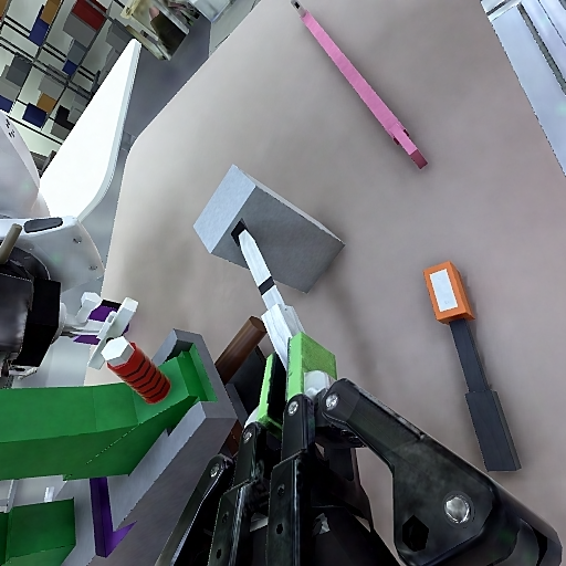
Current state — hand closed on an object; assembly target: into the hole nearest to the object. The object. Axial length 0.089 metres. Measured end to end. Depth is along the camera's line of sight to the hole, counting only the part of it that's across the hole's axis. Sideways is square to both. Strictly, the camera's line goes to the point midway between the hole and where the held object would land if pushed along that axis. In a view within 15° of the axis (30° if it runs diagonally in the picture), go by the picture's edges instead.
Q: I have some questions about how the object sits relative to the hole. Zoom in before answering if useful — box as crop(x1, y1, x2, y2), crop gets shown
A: crop(190, 170, 330, 310)
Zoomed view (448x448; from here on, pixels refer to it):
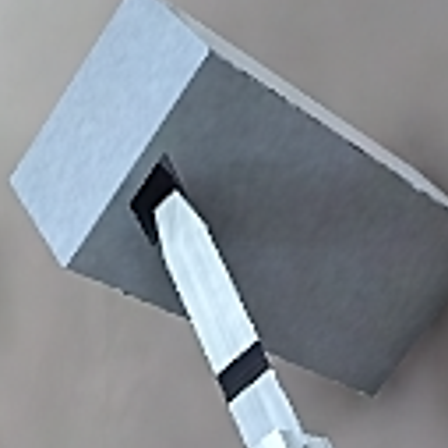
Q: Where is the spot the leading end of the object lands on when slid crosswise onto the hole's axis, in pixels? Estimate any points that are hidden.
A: (166, 209)
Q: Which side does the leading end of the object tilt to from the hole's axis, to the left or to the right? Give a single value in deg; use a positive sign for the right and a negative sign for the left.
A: +11.4
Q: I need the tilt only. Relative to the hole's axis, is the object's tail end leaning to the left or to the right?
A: Left
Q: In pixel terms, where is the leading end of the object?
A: (167, 207)
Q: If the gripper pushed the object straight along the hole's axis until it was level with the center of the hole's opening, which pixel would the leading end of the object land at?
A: (161, 198)
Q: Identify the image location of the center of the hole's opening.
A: (159, 200)
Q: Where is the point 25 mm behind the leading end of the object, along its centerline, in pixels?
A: (214, 310)
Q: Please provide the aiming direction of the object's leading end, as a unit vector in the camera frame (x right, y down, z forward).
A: [-0.39, -0.79, 0.47]
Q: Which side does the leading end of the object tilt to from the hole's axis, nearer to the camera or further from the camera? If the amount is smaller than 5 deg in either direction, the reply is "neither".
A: Nearer
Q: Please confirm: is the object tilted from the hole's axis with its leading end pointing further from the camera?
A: No
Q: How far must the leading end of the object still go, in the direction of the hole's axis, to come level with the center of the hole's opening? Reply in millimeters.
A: 3.4 mm
